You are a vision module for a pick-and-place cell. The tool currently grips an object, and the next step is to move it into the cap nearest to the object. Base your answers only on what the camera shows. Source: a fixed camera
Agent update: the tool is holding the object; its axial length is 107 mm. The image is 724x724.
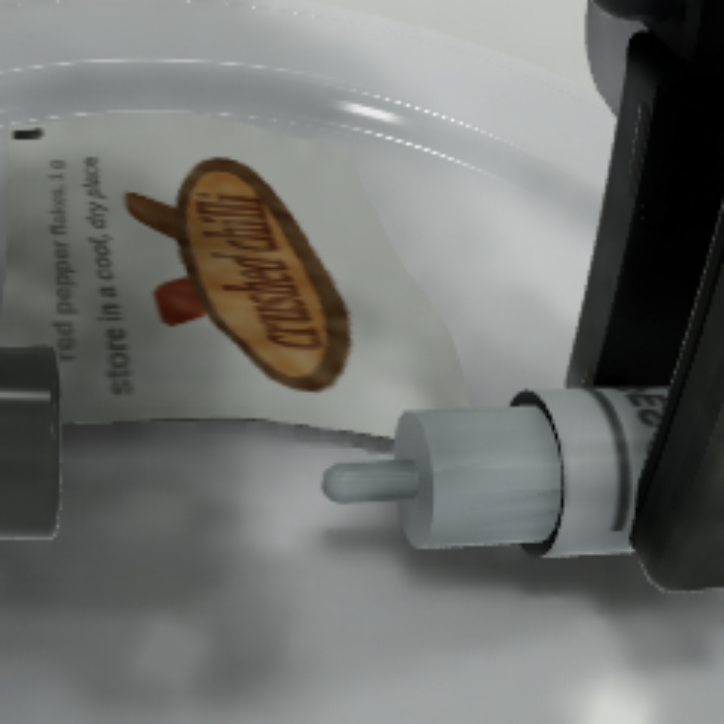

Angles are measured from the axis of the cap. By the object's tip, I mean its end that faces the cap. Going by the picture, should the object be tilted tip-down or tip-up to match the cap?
tip-up

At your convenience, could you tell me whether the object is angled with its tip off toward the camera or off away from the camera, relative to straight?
Away

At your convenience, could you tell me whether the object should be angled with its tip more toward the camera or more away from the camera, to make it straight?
Toward

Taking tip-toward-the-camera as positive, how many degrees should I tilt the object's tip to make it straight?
4 degrees

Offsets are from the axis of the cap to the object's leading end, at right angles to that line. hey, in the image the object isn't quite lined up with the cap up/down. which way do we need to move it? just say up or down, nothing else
up

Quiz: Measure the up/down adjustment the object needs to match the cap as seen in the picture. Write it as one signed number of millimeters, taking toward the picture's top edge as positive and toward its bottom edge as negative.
+3 mm

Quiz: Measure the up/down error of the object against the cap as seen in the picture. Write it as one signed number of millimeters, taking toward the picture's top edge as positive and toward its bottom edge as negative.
-3 mm
